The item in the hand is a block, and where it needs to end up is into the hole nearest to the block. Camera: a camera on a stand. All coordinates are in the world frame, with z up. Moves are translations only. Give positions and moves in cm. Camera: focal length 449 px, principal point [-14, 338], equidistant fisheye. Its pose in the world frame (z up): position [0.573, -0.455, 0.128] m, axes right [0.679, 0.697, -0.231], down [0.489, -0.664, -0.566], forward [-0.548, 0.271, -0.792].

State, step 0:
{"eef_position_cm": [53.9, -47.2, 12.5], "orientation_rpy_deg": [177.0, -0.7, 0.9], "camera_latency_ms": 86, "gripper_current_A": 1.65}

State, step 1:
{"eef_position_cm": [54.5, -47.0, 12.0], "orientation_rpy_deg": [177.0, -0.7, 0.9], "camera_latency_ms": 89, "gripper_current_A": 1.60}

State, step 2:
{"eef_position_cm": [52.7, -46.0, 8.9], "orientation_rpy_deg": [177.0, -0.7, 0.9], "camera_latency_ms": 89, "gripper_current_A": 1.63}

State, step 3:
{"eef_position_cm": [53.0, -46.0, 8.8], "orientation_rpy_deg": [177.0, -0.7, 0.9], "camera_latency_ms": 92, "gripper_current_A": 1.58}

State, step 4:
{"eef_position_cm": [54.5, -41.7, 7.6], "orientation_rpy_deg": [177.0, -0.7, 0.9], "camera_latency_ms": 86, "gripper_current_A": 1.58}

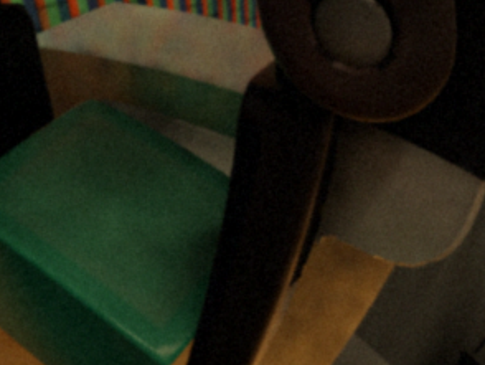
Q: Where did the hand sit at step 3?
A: [53.0, -46.0, 8.8]
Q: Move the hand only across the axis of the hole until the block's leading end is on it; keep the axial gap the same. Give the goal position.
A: [54.7, -41.7, 7.6]
